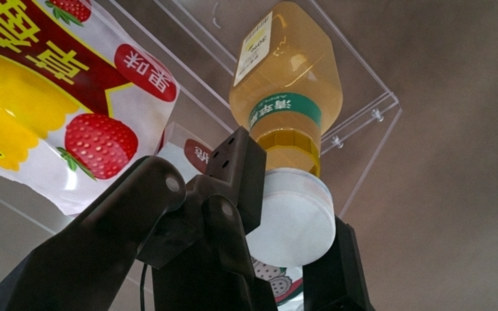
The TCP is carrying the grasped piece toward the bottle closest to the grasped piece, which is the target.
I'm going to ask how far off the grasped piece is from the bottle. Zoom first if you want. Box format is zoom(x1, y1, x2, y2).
zoom(210, 120, 360, 270)
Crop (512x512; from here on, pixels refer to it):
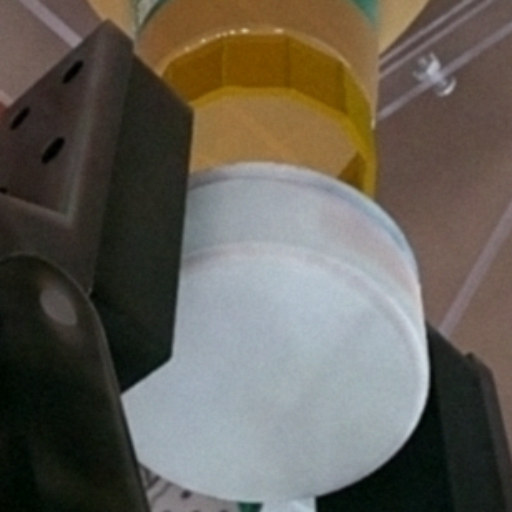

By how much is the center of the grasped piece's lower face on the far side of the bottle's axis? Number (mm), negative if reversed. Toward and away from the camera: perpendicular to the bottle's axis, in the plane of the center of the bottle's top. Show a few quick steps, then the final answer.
Leading end at (257, 293), bottle at (254, 183)
Gap along the axis ≈ 21.8 mm
Pushed straight on, it lands at (258, 182)
Its miss has a component of 1.5 px nearer to the camera
Scale that way ≈ 5.69 px/mm
Offset = 1.5 / 5.69 = 0.3 mm
Final answer: -0.3

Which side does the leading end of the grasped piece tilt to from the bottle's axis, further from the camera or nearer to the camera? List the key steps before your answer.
If it were straight, the grasped piece would be seen about 44° from end-on
It's seen about 38° from end-on
Its back end leans 44 - 38 = 6° nearer to the camera, so its leading end points further from the camera
Final answer: further
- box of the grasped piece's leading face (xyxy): [100, 160, 418, 411]
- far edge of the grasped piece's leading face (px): (256, 411)
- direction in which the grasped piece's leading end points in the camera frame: [0.09, -0.51, 0.85]
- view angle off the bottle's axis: 39 degrees
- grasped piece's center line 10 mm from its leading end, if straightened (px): (257, 353)
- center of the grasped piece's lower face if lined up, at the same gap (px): (253, 295)
